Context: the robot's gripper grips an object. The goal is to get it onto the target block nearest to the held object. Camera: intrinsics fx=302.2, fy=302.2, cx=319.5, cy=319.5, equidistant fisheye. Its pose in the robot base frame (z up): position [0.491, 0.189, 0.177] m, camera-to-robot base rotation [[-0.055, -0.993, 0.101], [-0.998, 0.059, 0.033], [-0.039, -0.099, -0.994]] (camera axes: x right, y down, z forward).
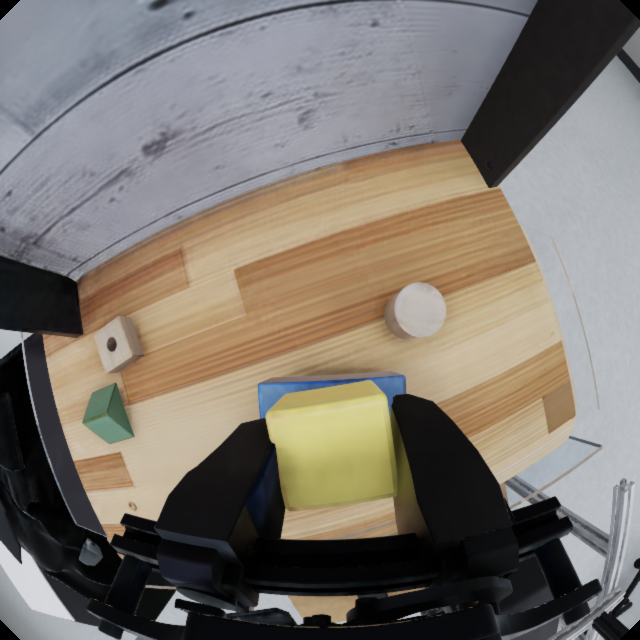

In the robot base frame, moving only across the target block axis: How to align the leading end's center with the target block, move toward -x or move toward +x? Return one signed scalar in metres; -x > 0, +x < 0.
-0.0004
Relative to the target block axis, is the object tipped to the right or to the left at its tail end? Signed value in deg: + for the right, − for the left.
-1
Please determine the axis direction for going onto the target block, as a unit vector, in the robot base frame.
[0.00, 0.00, -1.00]
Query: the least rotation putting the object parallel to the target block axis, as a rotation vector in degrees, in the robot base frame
[1, 1, 0]
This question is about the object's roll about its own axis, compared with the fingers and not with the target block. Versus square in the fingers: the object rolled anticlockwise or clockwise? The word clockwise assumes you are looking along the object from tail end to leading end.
Anticlockwise
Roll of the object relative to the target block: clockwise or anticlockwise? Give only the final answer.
Anticlockwise
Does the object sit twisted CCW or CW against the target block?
It sits twisted 6° CCW.
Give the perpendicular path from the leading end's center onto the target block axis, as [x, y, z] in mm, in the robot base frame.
[0.4, 0.4, 0.0]
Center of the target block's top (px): (333, 415)
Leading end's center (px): (334, 427)
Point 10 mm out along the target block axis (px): (333, 421)
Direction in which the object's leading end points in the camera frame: [0.05, 0.08, 1.00]
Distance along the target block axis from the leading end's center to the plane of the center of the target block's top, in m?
Unclear from nearly end-on: about 0.0160 to 0.0290 m. A look from the side would settle it.
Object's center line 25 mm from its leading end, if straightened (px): (335, 451)
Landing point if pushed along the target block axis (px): (334, 416)
